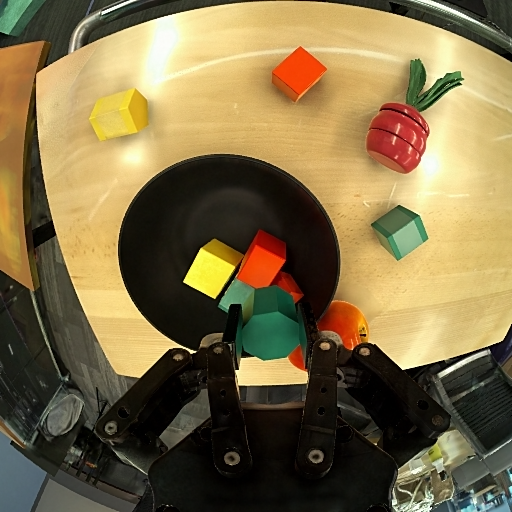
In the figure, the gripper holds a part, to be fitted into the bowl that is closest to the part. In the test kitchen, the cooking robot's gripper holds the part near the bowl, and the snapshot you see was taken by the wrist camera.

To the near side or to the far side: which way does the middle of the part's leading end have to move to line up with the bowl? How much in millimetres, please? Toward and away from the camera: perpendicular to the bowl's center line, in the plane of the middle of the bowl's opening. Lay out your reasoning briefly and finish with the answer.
Leading end at (269, 308), bowl at (222, 276)
Gap along the axis ≈ 4.2 mm
Pushed straight in, it lands at (269, 305)
Its miss has a component of 22.2 px to the far side
Scale that way ≈ 1.14 px/mm
Offset = 22.2 / 1.14 = 19.5 mm
=> near side, 19.5 mm
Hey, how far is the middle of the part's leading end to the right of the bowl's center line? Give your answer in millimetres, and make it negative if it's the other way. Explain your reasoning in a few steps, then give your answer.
Leading end at (269, 308), bowl at (222, 276)
Gap along the axis ≈ 4.2 mm
Pushed straight in, it lands at (269, 305)
Its miss has a component of 50.5 px right
Scale that way ≈ 1.36 px/mm
Offset = 50.5 / 1.36 = 37.1 mm
=> 37.1
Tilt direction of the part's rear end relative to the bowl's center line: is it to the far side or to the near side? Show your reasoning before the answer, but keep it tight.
If it were straight, the part would be seen about 36° from end-on
It's seen about 31° from end-on
Its rear end leans 36 - 31 = 5° to the near side, so its leading end points to the far side
=> near side
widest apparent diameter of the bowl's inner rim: 219 px
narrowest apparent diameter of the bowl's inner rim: 195 px
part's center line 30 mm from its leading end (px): (270, 331)
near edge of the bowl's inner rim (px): (233, 158)
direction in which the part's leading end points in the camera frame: [0.03, -0.32, 0.95]
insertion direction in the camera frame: [0.04, -0.41, 0.91]
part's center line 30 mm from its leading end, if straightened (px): (270, 335)
